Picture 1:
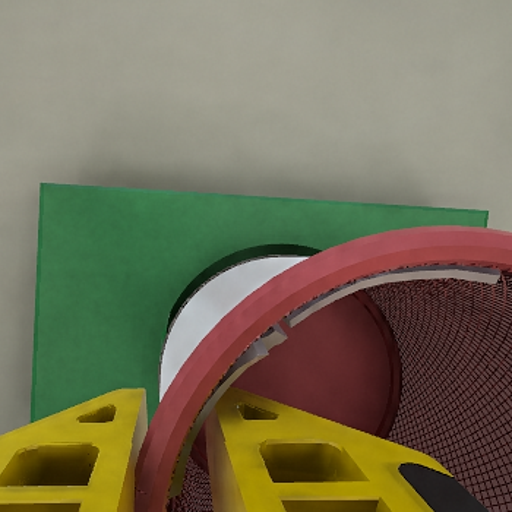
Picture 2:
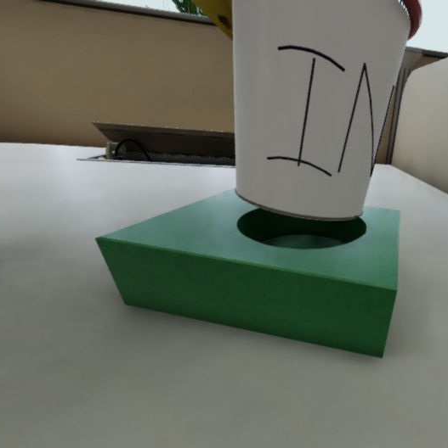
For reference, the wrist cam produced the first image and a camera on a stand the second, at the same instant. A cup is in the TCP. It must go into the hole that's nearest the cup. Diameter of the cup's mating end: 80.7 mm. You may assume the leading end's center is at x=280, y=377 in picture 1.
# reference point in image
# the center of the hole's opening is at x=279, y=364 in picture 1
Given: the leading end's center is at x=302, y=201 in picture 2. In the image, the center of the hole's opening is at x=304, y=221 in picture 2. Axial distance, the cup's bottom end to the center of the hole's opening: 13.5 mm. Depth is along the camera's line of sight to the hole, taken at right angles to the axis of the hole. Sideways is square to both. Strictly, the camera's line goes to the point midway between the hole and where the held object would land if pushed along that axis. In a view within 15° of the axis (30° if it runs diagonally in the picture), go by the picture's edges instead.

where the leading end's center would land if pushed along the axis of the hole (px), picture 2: x=302, y=221
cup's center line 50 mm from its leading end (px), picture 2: x=313, y=112
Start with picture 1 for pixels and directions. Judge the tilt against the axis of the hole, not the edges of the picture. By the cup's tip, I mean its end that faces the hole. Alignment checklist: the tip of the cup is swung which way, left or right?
left
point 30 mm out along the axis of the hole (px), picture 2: x=304, y=174
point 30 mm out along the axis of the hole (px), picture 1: x=292, y=394
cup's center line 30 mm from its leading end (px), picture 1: x=308, y=405
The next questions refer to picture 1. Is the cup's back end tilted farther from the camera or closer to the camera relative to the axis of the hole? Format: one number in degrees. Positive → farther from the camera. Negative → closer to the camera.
-1.4
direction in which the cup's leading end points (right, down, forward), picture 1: [-0.02, -0.01, 1.00]
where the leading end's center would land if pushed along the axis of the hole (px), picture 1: x=275, y=364
